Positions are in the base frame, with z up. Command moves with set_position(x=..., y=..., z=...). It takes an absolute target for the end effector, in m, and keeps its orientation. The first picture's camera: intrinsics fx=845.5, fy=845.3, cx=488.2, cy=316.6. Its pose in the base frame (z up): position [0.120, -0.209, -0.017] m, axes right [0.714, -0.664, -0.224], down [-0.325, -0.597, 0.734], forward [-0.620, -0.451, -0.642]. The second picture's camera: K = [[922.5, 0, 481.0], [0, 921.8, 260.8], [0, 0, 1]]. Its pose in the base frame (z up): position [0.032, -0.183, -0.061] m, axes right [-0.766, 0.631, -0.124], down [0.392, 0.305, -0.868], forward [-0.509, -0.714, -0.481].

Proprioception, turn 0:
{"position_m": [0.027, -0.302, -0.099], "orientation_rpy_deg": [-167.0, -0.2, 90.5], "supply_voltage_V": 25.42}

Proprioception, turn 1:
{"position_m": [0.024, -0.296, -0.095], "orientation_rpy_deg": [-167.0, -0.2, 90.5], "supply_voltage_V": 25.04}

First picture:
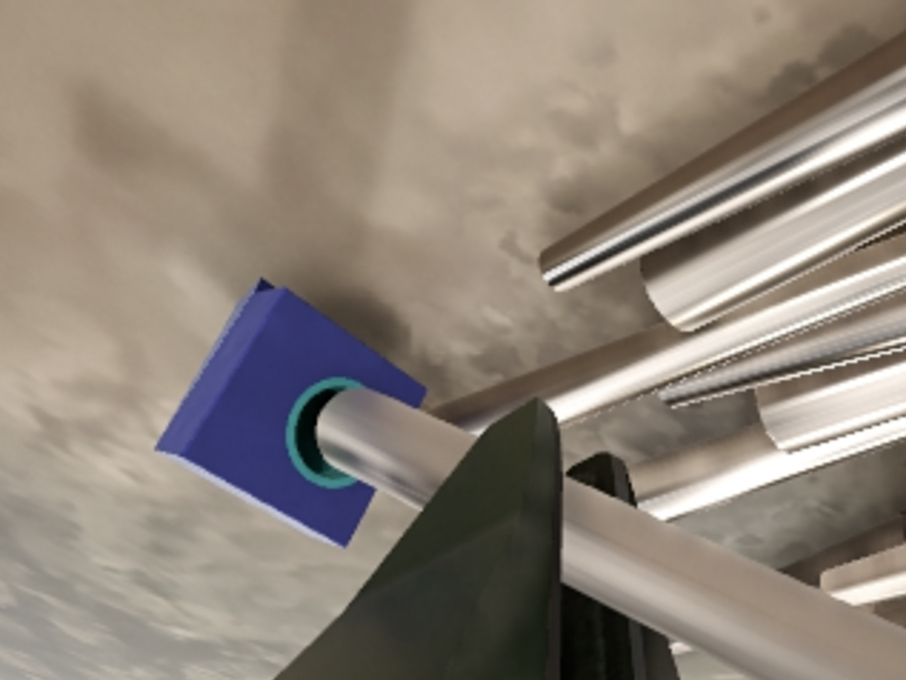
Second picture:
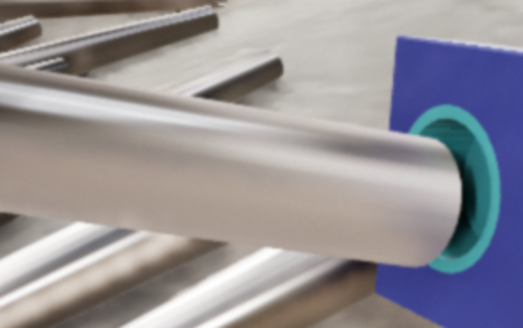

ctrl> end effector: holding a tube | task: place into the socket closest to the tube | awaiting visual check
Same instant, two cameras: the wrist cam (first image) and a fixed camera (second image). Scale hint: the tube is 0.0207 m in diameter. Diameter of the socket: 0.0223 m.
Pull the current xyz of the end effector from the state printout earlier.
[0.024, -0.296, -0.095]
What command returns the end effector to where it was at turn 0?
set_position(x=0.027, y=-0.302, z=-0.099)
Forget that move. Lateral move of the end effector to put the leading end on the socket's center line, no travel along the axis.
set_position(x=0.023, y=-0.293, z=-0.092)
